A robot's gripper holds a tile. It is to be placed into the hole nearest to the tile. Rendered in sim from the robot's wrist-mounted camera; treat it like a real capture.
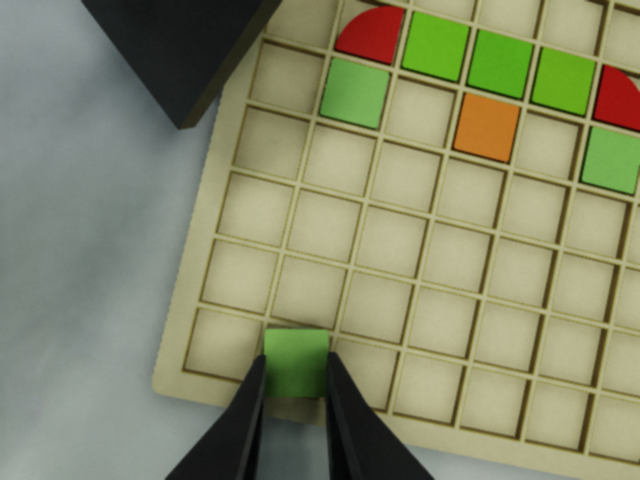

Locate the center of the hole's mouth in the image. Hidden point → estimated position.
(293,361)

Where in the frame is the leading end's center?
(296,361)

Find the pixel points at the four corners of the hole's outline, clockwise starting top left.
(268,323), (332,337), (318,399), (254,386)

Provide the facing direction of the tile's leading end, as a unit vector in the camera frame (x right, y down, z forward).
[-0.02, 0.19, 0.98]

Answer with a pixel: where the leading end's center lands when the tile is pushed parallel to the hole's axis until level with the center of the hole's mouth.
(296,356)

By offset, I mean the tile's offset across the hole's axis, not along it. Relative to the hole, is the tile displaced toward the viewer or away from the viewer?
Toward the viewer

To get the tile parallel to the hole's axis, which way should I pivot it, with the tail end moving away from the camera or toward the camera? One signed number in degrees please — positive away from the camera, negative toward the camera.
+10

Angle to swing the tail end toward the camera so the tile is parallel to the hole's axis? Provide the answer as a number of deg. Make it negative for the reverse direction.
-10

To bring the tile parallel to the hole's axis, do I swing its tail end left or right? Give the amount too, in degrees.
3° right

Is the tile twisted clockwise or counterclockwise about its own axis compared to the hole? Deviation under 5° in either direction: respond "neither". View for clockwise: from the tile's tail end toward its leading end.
Counterclockwise

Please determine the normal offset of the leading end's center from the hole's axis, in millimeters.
2
